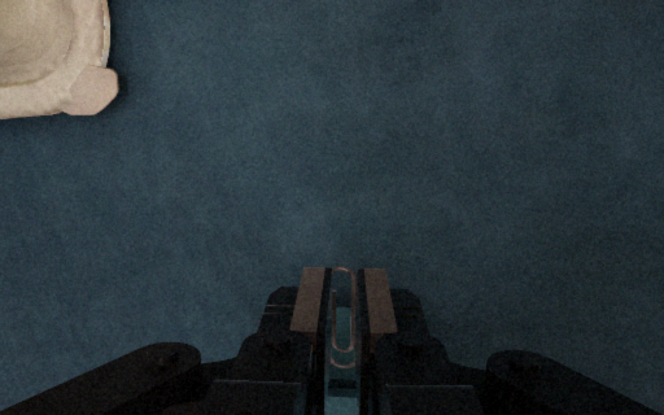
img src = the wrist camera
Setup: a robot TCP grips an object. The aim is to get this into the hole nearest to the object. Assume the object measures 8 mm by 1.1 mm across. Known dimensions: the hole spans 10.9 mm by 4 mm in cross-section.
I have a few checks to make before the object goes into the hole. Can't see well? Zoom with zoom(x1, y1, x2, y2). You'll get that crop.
zoom(270, 240, 430, 400)
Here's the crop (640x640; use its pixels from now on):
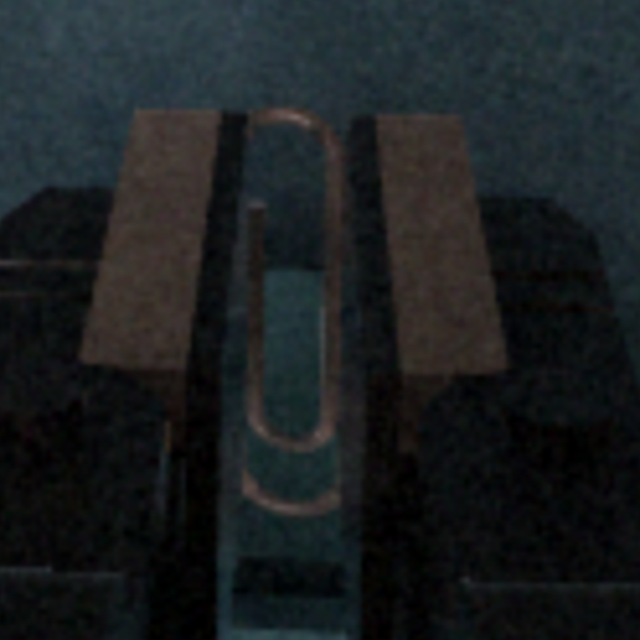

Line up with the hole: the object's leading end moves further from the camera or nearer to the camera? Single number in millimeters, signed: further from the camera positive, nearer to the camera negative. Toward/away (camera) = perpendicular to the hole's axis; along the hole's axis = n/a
0

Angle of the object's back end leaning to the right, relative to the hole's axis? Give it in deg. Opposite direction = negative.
5

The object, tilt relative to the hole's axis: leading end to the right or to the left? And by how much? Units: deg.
Left, 5°

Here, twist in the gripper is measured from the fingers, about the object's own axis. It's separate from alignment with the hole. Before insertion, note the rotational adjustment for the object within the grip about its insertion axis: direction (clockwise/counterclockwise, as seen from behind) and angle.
Counterclockwise, 12°

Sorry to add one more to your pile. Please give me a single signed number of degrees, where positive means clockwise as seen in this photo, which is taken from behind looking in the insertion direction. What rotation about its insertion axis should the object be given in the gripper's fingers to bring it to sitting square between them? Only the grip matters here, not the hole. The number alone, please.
-12

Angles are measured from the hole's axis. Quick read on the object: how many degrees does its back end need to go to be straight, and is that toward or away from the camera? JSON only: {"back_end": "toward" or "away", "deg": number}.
{"back_end": "away", "deg": 2}

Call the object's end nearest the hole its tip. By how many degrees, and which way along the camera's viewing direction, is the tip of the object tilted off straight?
2° away from the camera

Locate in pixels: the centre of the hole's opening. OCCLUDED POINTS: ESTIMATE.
(292,577)

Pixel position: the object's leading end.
(290,515)

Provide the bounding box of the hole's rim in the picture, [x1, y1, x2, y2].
[206, 556, 379, 600]

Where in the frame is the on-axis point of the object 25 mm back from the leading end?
(294,156)

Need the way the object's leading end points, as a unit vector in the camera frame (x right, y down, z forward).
[0.00, 0.93, 0.36]

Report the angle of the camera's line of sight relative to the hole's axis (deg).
56°

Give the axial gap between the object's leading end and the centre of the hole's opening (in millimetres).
5 mm

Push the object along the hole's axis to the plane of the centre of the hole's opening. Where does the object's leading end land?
(295,577)
